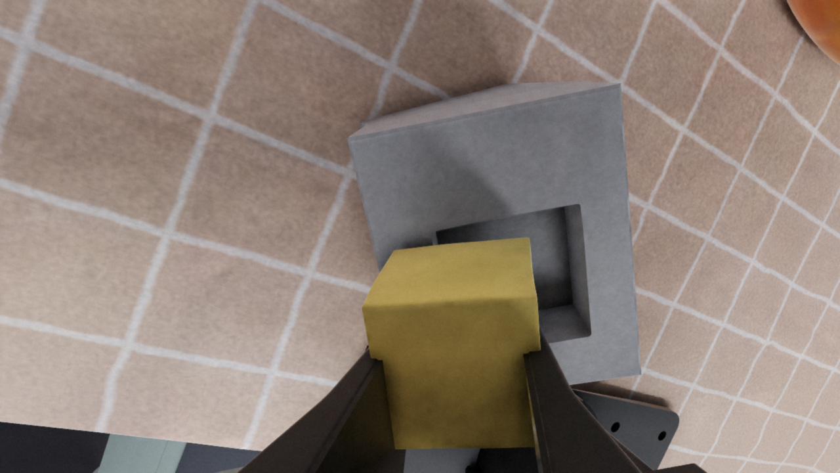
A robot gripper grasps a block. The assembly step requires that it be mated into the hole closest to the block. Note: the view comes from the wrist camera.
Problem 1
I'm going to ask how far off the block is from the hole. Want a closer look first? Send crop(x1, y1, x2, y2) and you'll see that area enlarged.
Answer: crop(290, 33, 730, 473)
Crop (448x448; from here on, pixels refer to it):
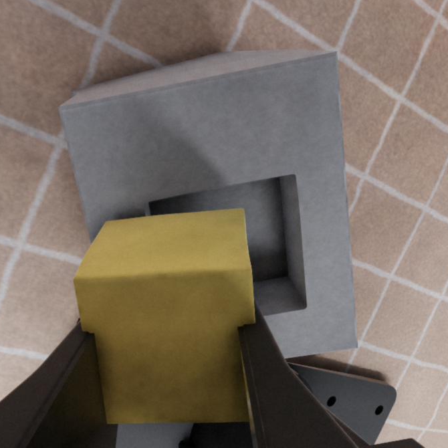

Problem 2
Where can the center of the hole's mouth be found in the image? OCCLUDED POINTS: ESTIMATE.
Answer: [228, 257]

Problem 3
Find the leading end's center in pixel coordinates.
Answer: [179, 277]

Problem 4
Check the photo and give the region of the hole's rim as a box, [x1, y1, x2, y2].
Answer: [142, 173, 309, 331]

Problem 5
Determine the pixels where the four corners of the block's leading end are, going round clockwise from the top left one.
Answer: [103, 218], [244, 206], [252, 335], [122, 340]

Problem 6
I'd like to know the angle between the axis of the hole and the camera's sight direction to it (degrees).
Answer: 25°

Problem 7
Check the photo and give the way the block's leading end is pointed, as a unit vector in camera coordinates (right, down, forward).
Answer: [0.13, -0.30, 0.95]

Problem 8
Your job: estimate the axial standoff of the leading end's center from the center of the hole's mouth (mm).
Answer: 6 mm

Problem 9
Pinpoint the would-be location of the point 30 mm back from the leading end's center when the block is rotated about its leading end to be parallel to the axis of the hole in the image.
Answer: [186, 343]

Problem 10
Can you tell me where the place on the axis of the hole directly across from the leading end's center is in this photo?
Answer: [232, 267]

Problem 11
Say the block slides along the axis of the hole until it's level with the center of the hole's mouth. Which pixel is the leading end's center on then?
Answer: [178, 267]

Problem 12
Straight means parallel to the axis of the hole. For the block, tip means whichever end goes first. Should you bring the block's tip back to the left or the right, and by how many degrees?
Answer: The left, 5°

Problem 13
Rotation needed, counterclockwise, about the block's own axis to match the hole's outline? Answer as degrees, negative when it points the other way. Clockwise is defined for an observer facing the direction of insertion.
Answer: +4

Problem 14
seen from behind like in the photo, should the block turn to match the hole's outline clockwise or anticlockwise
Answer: anticlockwise

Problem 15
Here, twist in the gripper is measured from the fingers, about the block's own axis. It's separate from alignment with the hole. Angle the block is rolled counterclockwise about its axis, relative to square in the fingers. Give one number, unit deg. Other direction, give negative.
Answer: -1

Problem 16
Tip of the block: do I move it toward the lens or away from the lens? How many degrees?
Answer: Toward the lens, 2°

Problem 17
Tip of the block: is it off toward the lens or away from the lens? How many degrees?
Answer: Away from the lens, 2°

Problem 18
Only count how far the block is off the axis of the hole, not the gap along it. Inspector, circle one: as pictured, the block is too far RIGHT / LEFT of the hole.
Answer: Left

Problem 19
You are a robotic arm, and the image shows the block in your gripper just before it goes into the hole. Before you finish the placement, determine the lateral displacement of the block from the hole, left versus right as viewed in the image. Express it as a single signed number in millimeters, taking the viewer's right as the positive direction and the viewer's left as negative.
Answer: -14 mm
